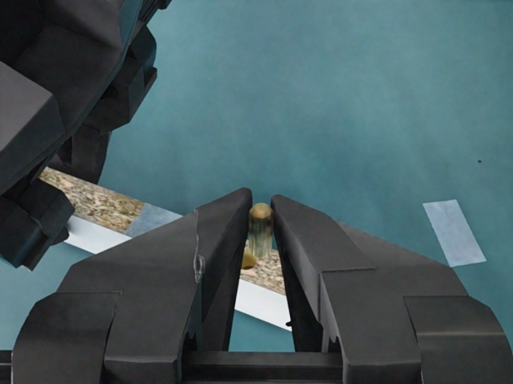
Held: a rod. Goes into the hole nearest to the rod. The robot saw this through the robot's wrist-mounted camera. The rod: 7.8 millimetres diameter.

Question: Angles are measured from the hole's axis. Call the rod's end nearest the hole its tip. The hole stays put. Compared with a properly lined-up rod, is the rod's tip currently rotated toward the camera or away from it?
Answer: The tip is rotated 8° toward the camera.
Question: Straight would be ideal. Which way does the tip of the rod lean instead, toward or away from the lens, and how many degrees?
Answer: Toward the lens, 8°
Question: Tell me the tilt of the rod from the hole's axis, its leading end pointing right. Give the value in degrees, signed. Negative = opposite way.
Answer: -5
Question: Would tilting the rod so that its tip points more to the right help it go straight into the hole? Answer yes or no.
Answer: yes
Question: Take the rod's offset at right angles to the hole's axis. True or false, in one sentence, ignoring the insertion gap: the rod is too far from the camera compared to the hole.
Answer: False, it is not too far from the camera.
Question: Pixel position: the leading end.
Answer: (260, 251)
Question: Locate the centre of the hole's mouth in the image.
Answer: (246, 260)
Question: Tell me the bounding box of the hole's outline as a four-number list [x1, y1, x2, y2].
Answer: [235, 250, 256, 270]
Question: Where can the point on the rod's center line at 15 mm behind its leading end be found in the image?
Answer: (260, 227)
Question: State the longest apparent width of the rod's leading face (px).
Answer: 21
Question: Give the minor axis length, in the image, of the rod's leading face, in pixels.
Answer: 18
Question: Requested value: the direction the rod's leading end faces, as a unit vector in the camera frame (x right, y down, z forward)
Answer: [-0.01, 0.60, 0.80]
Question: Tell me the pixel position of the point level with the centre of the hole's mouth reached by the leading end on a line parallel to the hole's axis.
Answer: (262, 266)
